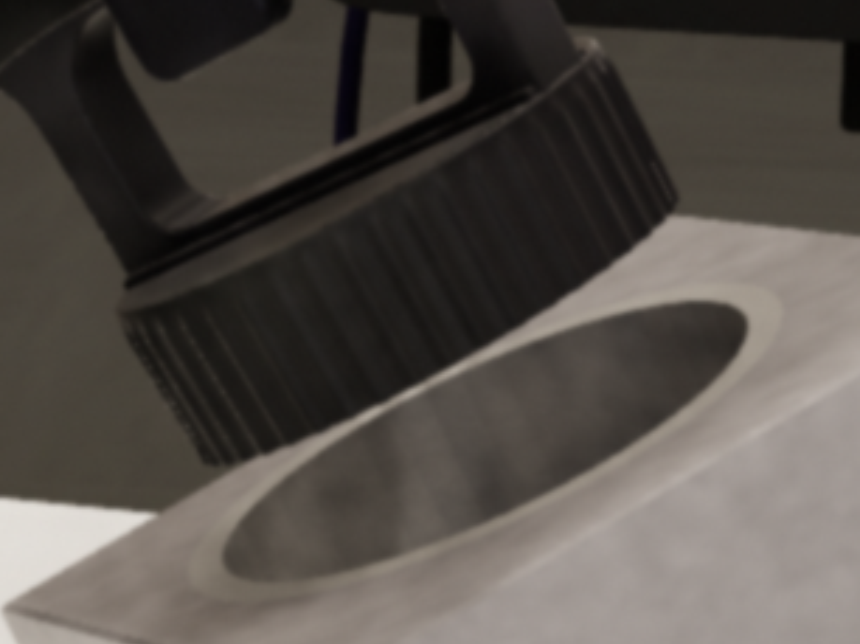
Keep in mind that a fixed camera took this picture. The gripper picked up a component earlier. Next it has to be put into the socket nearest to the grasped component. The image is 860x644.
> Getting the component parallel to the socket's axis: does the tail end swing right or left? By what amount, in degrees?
4.0° right
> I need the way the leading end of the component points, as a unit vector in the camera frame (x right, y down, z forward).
[0.49, 0.86, 0.15]
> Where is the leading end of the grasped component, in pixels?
(441, 329)
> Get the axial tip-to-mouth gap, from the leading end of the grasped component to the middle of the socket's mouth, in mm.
15
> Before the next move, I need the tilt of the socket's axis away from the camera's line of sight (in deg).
75.3
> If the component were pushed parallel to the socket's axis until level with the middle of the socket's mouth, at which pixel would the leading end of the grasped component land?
(492, 436)
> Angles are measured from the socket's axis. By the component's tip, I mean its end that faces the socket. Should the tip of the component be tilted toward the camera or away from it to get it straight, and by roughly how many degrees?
Away from the camera, 6.0°
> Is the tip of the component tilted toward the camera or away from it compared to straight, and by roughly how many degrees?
Toward the camera, 6.0°
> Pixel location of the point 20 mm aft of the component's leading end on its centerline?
(362, 189)
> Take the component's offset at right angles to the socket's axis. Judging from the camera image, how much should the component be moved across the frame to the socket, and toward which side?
1 mm toward the left
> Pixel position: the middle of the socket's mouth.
(484, 439)
